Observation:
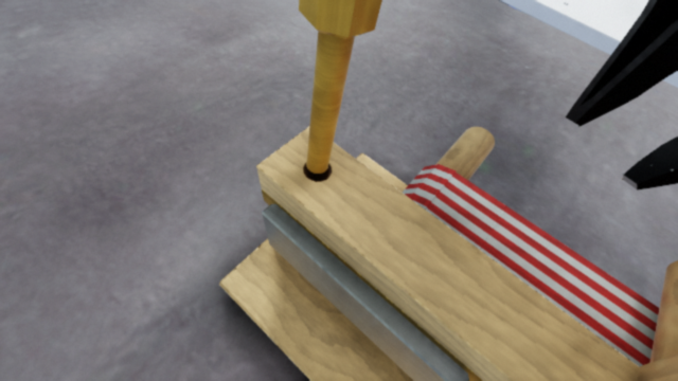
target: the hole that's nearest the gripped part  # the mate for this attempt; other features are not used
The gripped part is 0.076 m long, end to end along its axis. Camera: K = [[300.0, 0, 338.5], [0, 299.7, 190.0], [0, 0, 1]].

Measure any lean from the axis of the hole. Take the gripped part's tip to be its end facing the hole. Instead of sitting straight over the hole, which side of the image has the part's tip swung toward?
Left
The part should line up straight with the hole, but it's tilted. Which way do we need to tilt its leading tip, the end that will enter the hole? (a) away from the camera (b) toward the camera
b
